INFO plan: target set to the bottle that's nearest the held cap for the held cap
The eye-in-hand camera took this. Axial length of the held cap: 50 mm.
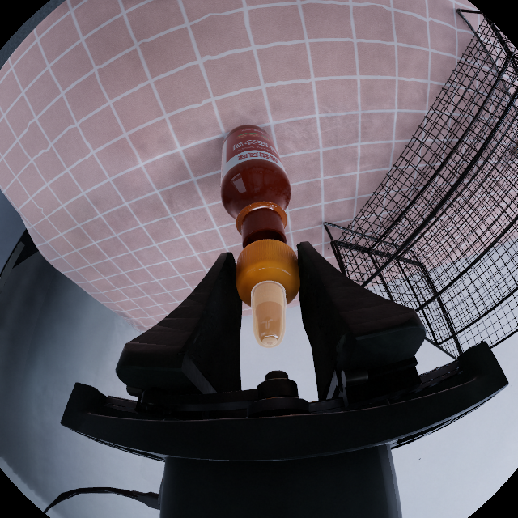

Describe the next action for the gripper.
Swing the held cap's rear end 3° to the right and 17° further from the camera, pivoting on its leading end. Shift the held cap 2.5 mm nearer to the camera. Then guide it straight on.
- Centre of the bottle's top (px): (264, 244)
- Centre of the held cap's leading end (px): (267, 265)
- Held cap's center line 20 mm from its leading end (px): (269, 290)
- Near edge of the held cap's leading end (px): (263, 238)
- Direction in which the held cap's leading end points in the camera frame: [-0.01, -0.56, 0.83]
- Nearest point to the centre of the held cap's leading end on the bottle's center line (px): (267, 262)
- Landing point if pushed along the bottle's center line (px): (264, 247)
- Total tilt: 17°
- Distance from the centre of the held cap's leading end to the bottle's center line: 2.5 mm
